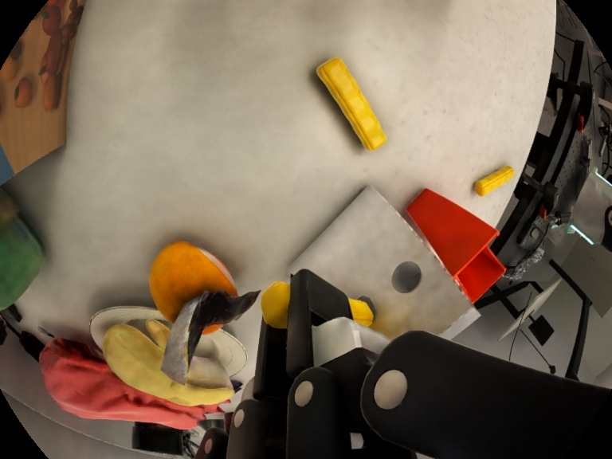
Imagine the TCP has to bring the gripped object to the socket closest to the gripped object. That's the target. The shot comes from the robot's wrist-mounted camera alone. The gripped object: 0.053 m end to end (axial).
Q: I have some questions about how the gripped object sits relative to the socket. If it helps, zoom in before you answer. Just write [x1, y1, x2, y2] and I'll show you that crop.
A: [290, 280, 390, 380]
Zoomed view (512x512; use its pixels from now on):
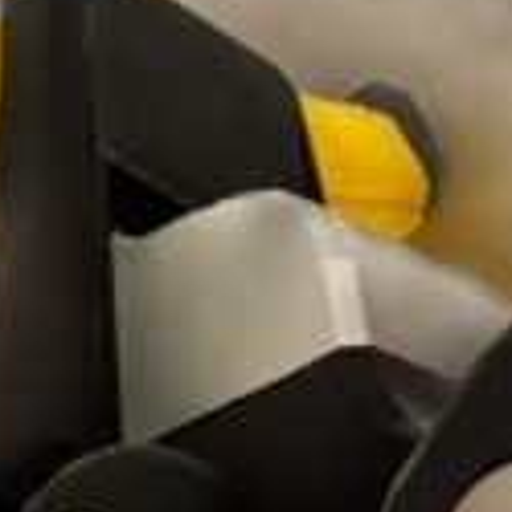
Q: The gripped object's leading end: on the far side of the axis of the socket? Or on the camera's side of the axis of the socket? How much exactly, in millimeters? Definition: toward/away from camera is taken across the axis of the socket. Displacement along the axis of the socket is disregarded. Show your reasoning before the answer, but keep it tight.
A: Leading end at (368, 186), socket at (366, 170)
Gap along the axis ≈ 1.1 mm
Pushed straight in, it lands at (374, 189)
Its miss has a component of 13.7 px towards the camera
Scale that way ≈ 8.63 px/mm
Offset = 13.7 / 8.63 = 1.6 mm
Answer: camera's side, 1.6 mm
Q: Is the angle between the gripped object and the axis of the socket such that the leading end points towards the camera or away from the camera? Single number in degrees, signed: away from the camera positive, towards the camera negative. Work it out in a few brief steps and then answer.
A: Leading end at (368, 186)
10 mm back along its center line: (307, 179)
If it were straight, that would be at (300, 166)
The difference has a component of 10.6 px towards the camera
At about 9.02 px/mm, that's 10.6 / 9.02 = 1.2 mm
Its tail end leans asin(1.2 / 10) = 7° that way, so its leading end points away from the camera
Answer: +7
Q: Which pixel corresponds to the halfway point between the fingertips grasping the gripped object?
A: (82, 106)
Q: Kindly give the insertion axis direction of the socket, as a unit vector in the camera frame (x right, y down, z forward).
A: [0.73, 0.43, 0.53]
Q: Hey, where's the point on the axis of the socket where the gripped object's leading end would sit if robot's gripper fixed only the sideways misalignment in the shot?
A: (360, 168)
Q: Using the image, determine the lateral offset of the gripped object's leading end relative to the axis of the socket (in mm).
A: 2.1 mm
